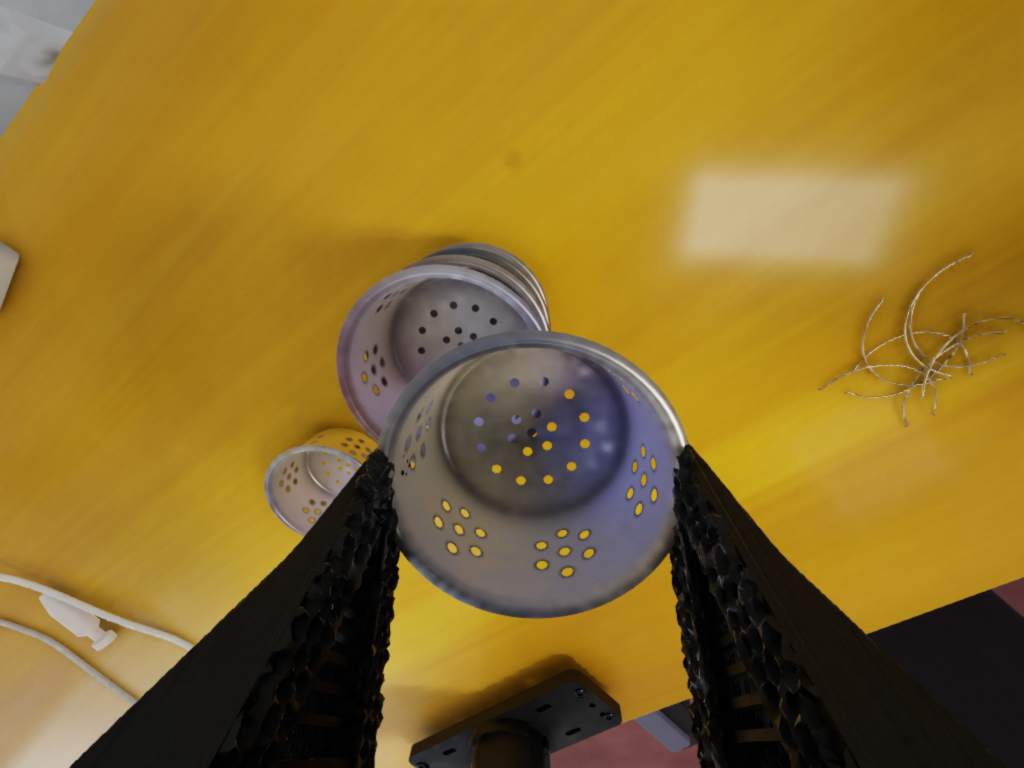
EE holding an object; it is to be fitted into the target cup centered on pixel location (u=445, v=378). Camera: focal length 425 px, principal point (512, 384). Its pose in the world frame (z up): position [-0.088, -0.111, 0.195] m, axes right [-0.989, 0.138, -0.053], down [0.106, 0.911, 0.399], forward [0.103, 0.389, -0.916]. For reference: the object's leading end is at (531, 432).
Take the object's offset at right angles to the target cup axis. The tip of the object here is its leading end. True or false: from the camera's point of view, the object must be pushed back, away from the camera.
False

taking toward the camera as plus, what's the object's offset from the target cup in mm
-4.7 mm

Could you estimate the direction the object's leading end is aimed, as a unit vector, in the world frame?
[0.02, 0.14, -0.99]

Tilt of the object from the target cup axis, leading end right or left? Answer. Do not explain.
Right

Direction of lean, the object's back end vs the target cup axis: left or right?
Left

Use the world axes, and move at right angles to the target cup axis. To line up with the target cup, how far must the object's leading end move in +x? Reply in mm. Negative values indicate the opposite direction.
+27.6

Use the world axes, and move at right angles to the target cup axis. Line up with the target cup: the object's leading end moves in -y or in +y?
-y

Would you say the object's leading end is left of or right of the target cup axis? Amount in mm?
Right, 31.4 mm

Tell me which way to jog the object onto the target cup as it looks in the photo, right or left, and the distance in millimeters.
Left, 31.4 millimeters

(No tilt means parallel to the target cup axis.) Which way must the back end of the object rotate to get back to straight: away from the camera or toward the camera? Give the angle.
Away from the camera, 8°

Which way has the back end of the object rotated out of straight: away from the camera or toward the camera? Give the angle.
Toward the camera, 8°

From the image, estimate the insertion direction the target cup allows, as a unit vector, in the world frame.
[0.00, 0.00, -1.00]
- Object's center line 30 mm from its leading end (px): (530, 477)
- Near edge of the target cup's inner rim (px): (464, 278)
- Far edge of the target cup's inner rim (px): (429, 461)
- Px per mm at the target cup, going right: 3.0
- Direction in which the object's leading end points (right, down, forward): [0.05, -0.26, 0.96]
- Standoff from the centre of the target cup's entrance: 13.6 mm
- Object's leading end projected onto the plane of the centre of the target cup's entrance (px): (532, 412)
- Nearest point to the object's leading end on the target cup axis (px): (436, 395)
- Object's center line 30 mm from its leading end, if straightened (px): (530, 492)
